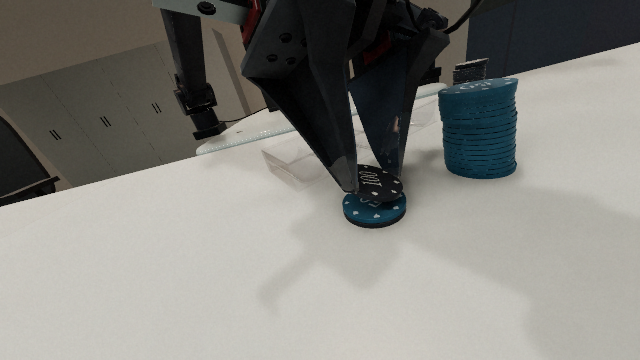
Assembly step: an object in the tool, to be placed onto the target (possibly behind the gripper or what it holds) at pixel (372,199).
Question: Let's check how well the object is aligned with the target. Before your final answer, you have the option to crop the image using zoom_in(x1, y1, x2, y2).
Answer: zoom_in(340, 150, 450, 260)
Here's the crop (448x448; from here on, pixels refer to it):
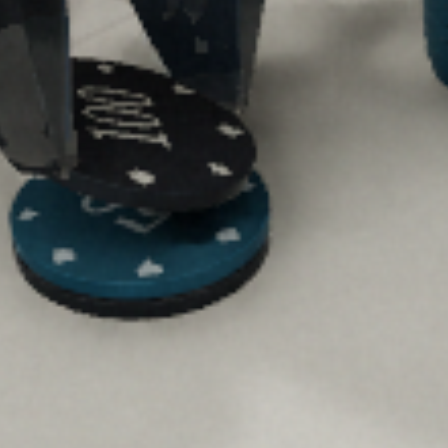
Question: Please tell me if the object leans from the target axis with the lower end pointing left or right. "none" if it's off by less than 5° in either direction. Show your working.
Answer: Lower end at (117, 132)
10 mm back along its center line: (134, 73)
If it were straight, that would be at (108, 72)
The difference has a component of 25.2 px right
At about 7.23 px/mm, that's 25.2 / 7.23 = 3.5 mm
Its top leans asin(3.5 / 10) = 20° that way, so its lower end points left
Answer: Left
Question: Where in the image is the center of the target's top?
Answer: (133, 200)
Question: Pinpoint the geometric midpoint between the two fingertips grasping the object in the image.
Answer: (127, 130)
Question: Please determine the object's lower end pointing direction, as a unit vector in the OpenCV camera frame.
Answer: [-0.12, 0.86, 0.50]
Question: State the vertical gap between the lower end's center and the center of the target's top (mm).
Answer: 11.4 mm
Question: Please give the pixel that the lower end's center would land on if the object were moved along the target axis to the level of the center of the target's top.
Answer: (126, 196)
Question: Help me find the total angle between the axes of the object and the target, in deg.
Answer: 20°
